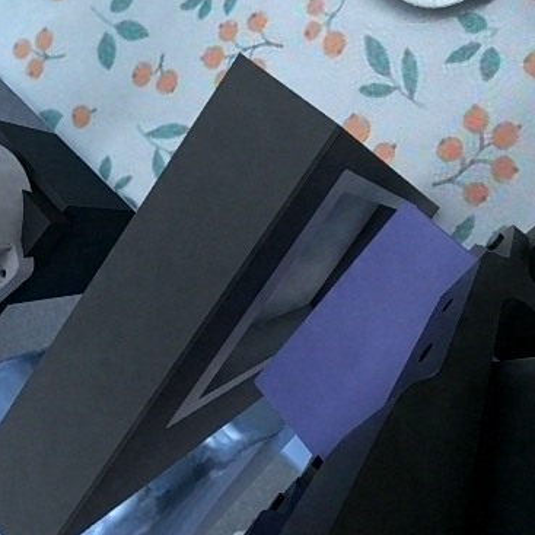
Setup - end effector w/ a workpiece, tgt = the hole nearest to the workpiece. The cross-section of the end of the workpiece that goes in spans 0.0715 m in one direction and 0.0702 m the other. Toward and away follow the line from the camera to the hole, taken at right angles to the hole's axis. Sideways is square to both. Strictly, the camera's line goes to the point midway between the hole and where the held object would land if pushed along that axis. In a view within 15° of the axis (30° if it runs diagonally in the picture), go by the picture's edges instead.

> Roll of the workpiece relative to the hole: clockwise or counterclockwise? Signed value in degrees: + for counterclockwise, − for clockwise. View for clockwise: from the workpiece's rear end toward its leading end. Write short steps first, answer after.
Across its leading end, its midline runs from (320, 349) to (428, 220)
Matched to the hole, that would run from (324, 347) to (427, 219)
So it's rolled about 5° clockwise
Final answer: -5
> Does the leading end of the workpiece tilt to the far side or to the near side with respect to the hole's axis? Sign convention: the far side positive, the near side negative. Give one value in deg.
+5
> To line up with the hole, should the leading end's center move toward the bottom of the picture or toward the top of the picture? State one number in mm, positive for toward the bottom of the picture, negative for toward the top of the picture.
+8.2
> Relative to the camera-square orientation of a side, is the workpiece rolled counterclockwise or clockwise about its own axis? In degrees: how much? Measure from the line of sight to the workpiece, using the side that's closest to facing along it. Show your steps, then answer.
Across its leading end, its midline runs from (320, 349) to (428, 220)
Square to the camera, that would run from (306, 354) to (431, 227)
So it's rolled about 17° counterclockwise
Final answer: Counterclockwise, 17°
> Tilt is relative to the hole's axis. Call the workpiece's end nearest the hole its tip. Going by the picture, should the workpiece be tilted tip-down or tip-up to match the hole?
tip-down
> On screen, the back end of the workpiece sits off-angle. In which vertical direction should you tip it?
Up
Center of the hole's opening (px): (335, 279)
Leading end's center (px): (374, 284)
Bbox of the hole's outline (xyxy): [195, 191, 409, 402]
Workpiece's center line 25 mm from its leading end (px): (417, 325)
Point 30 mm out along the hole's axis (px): (390, 323)
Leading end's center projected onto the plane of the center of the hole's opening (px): (348, 263)
